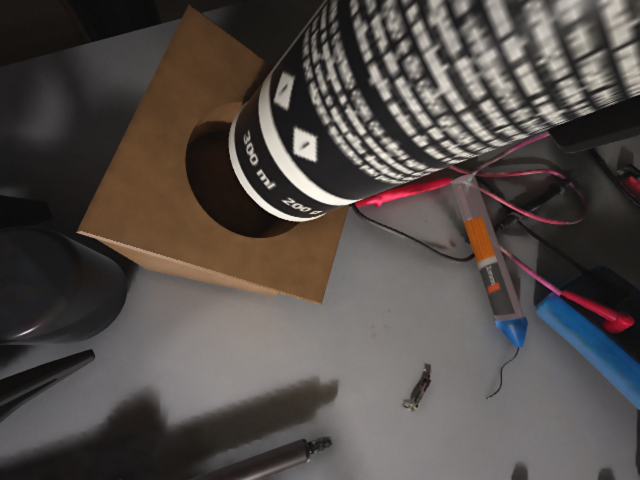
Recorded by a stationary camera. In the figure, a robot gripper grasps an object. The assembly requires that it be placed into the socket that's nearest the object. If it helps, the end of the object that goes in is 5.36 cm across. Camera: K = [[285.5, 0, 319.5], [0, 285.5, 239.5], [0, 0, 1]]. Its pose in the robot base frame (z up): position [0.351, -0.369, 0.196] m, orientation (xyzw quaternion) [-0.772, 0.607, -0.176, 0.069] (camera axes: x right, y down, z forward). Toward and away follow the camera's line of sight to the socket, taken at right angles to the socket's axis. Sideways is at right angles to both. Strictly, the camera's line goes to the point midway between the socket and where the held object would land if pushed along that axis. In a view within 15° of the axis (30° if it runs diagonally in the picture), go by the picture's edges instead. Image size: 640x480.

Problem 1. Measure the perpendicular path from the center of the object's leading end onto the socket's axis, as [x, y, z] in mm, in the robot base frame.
[-9.3, 9.3, 2.7]
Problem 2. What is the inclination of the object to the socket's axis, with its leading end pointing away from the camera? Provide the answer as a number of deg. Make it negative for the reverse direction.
-8
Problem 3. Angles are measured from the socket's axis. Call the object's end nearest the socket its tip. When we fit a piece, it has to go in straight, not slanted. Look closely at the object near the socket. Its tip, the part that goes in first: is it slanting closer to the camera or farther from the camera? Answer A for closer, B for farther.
A
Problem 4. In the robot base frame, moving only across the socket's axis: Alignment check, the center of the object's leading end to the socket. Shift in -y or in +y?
+y
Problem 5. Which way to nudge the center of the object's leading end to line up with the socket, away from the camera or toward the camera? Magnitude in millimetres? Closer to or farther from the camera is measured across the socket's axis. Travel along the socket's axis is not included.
13 mm toward
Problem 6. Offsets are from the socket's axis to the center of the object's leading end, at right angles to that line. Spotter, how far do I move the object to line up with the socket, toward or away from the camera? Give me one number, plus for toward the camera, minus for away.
+13 mm
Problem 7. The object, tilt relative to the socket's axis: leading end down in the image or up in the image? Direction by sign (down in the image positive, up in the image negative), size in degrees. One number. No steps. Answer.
3
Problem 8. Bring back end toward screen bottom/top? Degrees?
Toward screen bottom, 3°
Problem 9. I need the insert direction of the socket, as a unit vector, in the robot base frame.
[0.16, 0.42, -0.89]
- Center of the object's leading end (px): [290, 159]
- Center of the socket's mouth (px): [259, 170]
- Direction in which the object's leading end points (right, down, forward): [-0.60, 0.16, 0.78]
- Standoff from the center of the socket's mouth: 4 mm
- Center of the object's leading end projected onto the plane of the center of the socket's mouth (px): [286, 162]
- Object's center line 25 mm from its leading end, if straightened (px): [323, 140]
